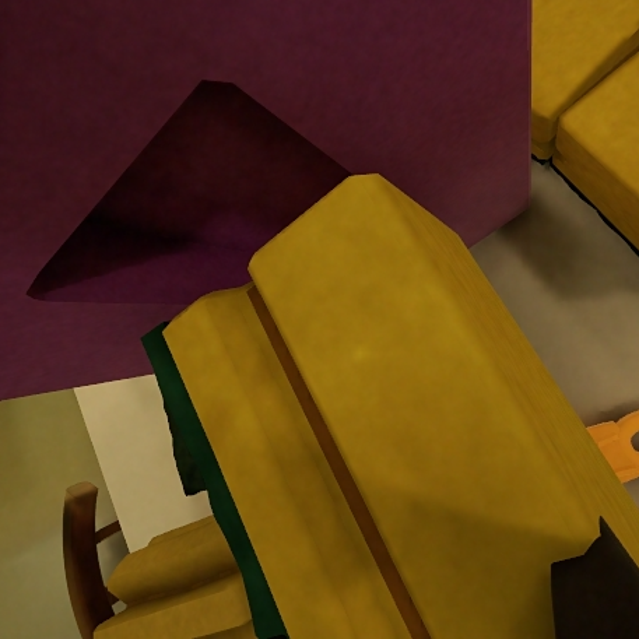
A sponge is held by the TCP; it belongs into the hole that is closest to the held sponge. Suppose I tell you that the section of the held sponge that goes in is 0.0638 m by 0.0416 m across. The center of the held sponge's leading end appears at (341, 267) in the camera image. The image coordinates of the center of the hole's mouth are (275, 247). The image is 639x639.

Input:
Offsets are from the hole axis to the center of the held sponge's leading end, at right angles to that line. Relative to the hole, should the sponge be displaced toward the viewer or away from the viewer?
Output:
Toward the viewer
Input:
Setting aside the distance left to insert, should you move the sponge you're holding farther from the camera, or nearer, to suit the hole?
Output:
Nearer
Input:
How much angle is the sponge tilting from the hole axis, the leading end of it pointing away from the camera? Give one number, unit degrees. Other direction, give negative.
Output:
-5
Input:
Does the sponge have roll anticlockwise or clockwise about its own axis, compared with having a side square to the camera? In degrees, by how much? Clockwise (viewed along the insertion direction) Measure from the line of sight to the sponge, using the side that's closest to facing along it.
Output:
Anticlockwise, 22°
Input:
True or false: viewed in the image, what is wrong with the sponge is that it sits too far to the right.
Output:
True
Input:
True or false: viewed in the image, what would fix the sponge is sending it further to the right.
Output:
False
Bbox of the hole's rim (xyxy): [14, 65, 410, 305]
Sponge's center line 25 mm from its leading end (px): (404, 379)
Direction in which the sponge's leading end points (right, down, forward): [-0.48, -0.85, 0.22]
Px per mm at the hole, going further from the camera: 2.5
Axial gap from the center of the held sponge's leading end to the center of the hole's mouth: 9 mm
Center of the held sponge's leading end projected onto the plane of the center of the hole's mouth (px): (321, 231)
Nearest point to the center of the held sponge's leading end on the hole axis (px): (294, 285)
